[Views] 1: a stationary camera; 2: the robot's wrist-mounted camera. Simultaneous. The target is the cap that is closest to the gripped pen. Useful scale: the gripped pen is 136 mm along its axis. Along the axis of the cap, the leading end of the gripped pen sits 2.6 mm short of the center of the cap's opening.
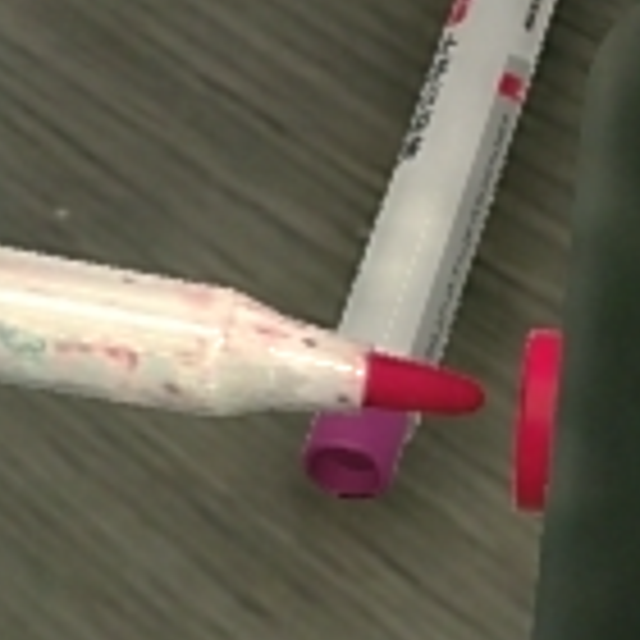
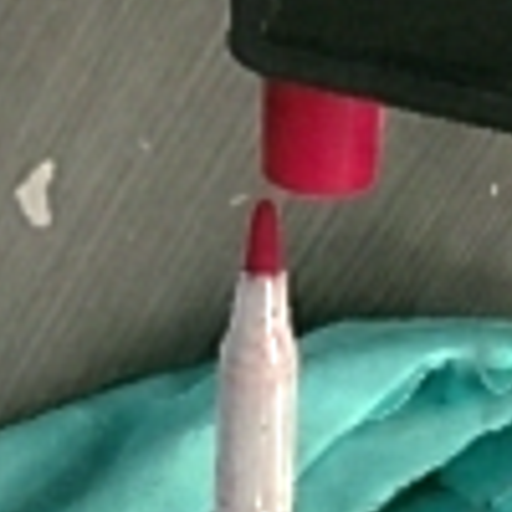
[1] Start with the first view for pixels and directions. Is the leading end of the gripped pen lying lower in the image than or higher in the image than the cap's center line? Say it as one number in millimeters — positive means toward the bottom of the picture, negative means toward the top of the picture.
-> -1
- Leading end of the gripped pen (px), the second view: [265, 198]
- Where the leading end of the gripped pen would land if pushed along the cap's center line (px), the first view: [527, 403]
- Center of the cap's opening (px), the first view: [522, 421]
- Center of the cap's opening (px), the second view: [317, 176]
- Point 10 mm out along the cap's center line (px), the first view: [350, 406]
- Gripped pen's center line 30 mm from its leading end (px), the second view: [254, 474]
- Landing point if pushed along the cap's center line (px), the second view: [266, 172]

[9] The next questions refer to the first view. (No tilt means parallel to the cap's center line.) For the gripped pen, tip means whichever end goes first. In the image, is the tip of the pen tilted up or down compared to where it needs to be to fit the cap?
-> down

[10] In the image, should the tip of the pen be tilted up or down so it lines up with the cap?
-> up
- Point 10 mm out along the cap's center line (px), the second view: [311, 274]
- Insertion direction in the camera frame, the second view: [0.04, -0.82, -0.57]
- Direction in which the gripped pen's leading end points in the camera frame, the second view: [0.05, -0.87, -0.49]
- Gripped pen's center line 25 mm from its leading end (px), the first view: [84, 329]

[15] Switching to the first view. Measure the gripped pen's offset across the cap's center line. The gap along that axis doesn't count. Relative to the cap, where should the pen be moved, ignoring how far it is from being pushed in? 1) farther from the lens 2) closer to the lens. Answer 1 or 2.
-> 2

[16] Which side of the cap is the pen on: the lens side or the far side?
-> the far side
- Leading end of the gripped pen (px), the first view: [484, 399]
